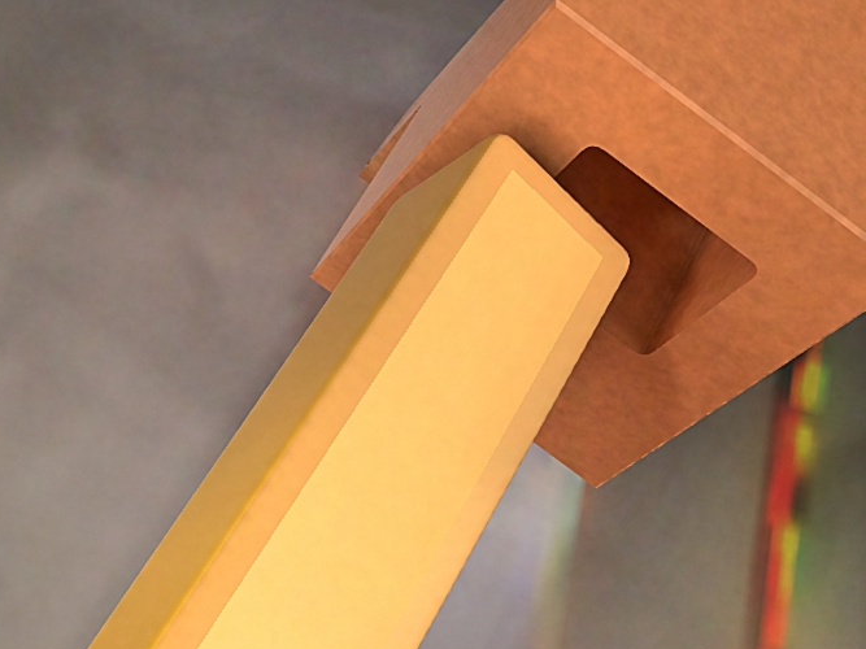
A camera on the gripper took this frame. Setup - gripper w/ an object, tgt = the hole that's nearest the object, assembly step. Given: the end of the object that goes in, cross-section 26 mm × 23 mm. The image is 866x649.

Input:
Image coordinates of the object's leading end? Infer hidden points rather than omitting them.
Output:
(514,222)
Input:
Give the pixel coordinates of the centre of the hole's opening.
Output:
(619,255)
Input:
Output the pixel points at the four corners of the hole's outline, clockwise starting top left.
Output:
(487,242), (592,140), (763,270), (643,359)
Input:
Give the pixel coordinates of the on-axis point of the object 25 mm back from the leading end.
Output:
(430,358)
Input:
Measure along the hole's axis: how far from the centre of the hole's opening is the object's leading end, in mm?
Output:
4 mm
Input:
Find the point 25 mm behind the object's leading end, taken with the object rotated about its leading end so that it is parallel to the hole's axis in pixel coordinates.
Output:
(439,351)
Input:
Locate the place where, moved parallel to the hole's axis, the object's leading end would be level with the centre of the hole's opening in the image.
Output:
(524,204)
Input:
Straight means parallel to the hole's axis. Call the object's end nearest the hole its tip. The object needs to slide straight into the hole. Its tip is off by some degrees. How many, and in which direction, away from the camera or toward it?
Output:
5 degrees, toward the camera.
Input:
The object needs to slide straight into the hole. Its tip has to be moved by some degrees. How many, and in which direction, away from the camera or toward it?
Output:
5 degrees, away from the camera.
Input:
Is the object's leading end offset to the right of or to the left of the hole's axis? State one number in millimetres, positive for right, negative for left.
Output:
-14
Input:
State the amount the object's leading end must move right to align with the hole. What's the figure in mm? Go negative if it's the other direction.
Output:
14
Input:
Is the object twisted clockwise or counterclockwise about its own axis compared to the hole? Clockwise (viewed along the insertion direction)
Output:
Clockwise
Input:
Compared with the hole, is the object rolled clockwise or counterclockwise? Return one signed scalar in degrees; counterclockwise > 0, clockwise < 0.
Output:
-9
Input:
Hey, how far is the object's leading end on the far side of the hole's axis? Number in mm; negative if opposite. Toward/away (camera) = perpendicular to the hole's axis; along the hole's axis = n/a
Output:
-1
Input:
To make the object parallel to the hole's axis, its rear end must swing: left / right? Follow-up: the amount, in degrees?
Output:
Right, 1°
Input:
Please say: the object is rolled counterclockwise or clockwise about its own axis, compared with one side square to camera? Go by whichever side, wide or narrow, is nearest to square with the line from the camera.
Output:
Clockwise
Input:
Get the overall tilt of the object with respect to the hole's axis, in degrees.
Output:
5°
